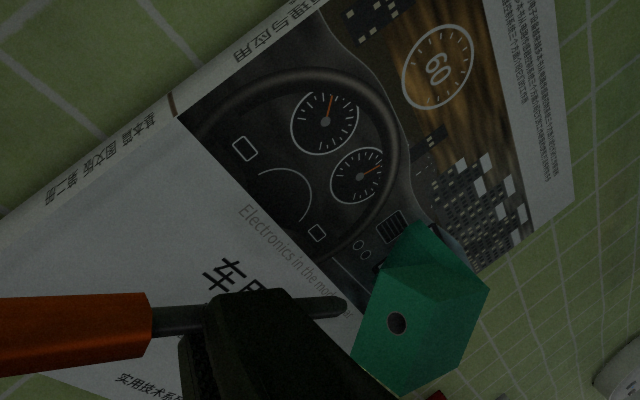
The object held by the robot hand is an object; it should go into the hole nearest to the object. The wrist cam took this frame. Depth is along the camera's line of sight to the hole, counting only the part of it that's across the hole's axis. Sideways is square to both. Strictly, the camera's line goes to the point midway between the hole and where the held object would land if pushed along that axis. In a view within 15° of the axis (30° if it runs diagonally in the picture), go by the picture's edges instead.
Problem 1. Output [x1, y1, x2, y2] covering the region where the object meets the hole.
[260, 220, 430, 390]
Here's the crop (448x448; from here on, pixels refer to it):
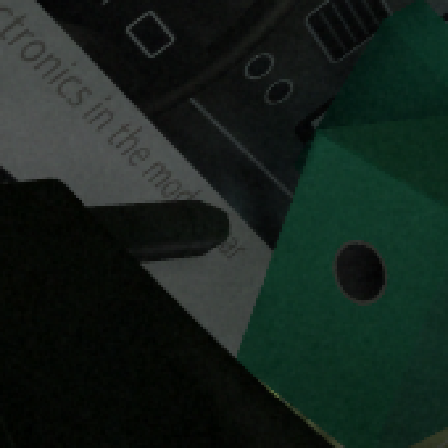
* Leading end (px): [216, 225]
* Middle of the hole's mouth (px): [359, 272]
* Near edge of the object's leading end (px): [232, 221]
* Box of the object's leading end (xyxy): [200, 203, 233, 248]
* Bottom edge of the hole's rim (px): [367, 300]
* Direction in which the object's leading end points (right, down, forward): [0.70, 0.11, 0.71]
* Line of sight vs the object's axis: 42°
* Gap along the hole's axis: 2.90 cm
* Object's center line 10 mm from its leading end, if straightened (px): [156, 237]
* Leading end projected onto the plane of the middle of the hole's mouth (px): [357, 198]

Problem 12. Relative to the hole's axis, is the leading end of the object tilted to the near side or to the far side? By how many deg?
2° to the near side

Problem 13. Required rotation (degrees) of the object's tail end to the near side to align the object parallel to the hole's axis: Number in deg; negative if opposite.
2

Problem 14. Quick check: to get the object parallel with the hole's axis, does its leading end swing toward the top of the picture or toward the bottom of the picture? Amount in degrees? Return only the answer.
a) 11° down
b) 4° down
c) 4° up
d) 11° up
c

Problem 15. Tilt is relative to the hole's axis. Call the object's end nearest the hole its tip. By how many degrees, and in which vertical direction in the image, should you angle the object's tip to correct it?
4° up
